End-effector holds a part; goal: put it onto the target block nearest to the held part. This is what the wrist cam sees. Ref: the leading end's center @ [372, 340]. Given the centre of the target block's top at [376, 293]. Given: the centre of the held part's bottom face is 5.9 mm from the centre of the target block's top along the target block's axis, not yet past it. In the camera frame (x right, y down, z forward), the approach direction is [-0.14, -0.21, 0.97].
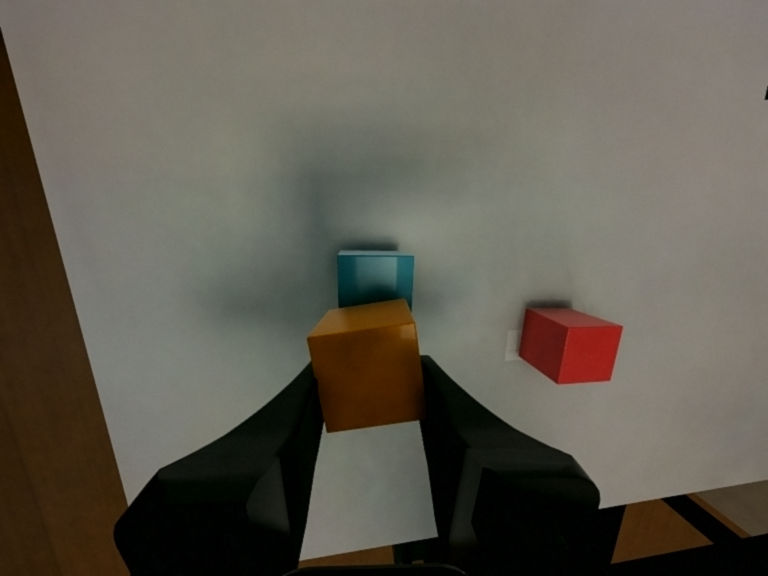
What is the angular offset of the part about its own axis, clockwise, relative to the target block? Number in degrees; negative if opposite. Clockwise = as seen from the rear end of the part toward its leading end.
-9
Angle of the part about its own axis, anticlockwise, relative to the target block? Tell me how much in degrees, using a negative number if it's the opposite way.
9
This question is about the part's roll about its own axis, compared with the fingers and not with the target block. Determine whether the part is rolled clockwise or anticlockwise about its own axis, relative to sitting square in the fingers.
Anticlockwise
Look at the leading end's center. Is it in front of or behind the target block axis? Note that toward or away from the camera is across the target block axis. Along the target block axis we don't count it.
Behind
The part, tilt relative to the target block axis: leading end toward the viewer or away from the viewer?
Away
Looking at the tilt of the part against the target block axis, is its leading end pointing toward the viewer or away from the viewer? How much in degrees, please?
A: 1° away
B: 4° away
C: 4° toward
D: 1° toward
B
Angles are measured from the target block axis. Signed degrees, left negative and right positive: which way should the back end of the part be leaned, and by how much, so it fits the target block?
+7°
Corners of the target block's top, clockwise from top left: [336, 254], [415, 255], [411, 327], [338, 330]
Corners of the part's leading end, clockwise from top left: [328, 309], [405, 297], [414, 369], [341, 379]
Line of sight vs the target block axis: 15°
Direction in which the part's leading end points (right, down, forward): [-0.01, -0.17, 0.98]
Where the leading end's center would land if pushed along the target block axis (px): [371, 335]
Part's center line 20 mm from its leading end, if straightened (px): [376, 358]
